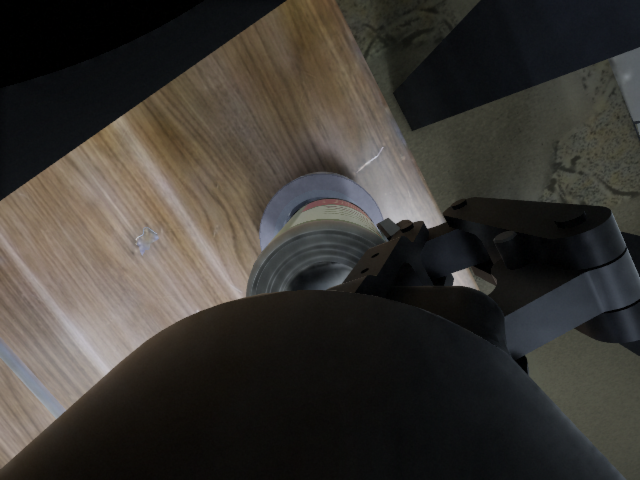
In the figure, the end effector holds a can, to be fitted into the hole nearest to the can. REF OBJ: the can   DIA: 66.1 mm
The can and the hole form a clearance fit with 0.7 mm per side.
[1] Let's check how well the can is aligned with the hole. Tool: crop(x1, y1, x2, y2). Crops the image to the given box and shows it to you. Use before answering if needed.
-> crop(250, 180, 430, 360)
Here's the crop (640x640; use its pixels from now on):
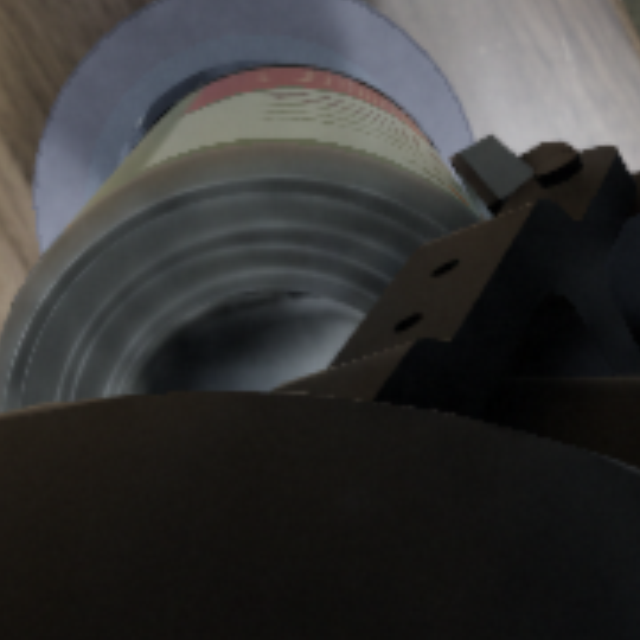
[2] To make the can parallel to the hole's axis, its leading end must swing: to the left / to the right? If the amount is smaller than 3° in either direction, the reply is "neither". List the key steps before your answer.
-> Leading end at (284, 236)
50 mm back along its center line: (281, 311)
If it were straight, that would be at (287, 318)
The difference has a component of 6.2 px to the left
At about 6.66 px/mm, that's 6.2 / 6.66 = 0.9 mm
Its back end leans asin(0.9 / 50) = 1° that way, so its leading end points to the right
Final answer: neither
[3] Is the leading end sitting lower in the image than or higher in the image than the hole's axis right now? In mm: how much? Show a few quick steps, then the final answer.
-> Leading end at (284, 236), hole at (256, 206)
Gap along the axis ≈ 48.8 mm
Pushed straight in, it lands at (283, 184)
Its miss has a component of 21.7 px toward the top of the picture
Scale that way ≈ 4.21 px/mm
Offset = 21.7 / 4.21 = 5.2 mm
Final answer: 5.2 mm higher
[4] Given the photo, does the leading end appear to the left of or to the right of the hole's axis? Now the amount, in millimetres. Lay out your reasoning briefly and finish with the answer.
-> Leading end at (284, 236), hole at (256, 206)
Gap along the axis ≈ 48.8 mm
Pushed straight in, it lands at (283, 184)
Its miss has a component of 26.2 px to the right
Scale that way ≈ 4.31 px/mm
Offset = 26.2 / 4.31 = 6.1 mm
Final answer: 6.1 mm right
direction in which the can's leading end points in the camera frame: [0.04, -0.21, 0.98]
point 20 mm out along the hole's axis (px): (255, 226)
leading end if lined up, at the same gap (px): (253, 262)
